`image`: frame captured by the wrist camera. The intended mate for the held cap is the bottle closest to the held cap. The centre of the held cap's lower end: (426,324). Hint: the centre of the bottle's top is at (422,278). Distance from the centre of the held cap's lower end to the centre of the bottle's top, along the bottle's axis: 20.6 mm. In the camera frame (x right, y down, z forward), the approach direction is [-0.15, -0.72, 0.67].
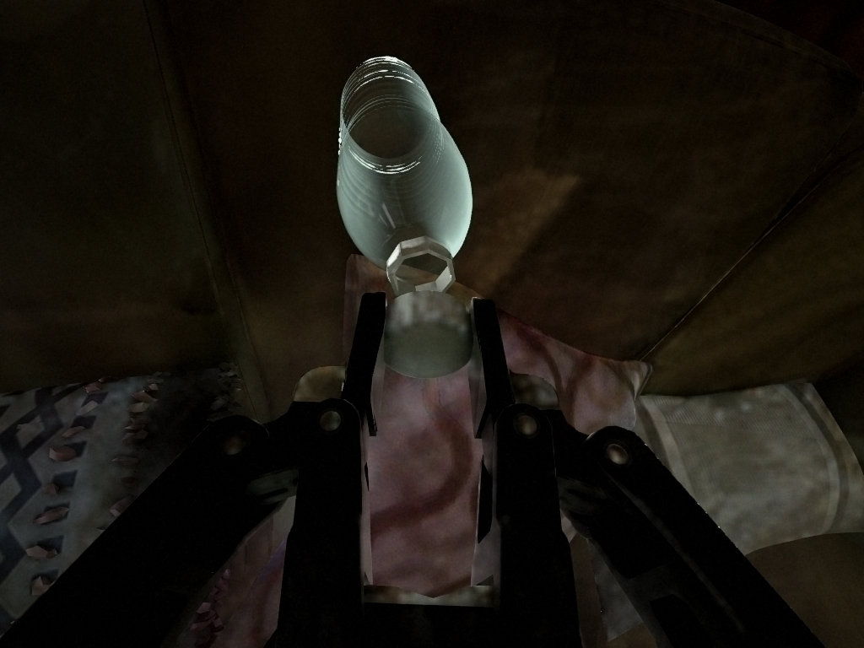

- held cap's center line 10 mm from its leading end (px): (426,347)
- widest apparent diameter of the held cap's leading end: 92 px
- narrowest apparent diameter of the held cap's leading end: 63 px
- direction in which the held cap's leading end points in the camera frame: [-0.01, -0.73, 0.69]
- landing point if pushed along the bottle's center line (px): (418,283)
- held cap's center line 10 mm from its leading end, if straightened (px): (430,347)
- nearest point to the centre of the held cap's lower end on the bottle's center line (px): (431,319)
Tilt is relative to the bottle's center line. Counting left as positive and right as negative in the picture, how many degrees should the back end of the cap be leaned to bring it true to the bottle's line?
-7.5°
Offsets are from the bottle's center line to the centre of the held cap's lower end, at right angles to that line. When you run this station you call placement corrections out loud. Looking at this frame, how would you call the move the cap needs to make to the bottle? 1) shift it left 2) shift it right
2
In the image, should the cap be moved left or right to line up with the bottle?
Right
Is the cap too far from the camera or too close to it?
Too far from the camera, by 1.8 mm.
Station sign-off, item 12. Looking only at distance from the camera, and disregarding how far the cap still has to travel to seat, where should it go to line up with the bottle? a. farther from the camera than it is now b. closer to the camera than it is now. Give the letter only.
b
